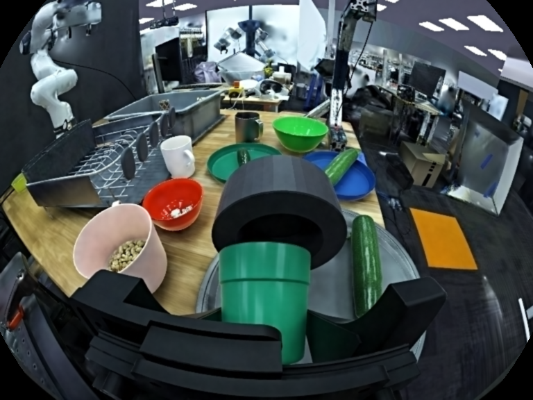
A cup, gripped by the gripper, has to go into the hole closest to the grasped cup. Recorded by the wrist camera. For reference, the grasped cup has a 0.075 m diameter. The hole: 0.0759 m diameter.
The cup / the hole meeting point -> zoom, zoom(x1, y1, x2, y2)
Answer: zoom(180, 160, 380, 360)
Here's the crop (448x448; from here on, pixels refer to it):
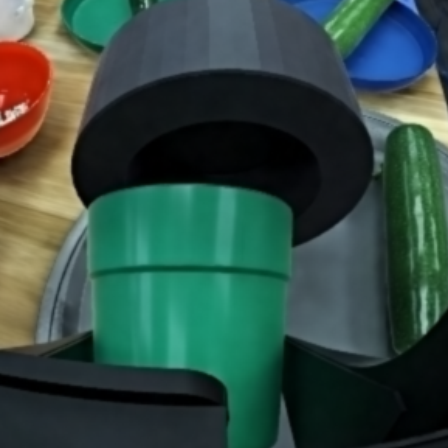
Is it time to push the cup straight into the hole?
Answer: Not yet. Tilt the cup's tail end 16 deg toward the viewer, pivoting on its leading end. Shift the cup 12.7 mm to the right and 1.2 mm toward the viewer. Then push it straight in.
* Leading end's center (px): (189, 218)
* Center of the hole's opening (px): (223, 190)
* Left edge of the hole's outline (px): (125, 190)
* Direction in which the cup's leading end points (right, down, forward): [0.01, -0.84, 0.54]
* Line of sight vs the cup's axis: 73 deg
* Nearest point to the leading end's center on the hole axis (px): (224, 216)
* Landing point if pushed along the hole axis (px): (190, 192)
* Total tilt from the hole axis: 16 deg
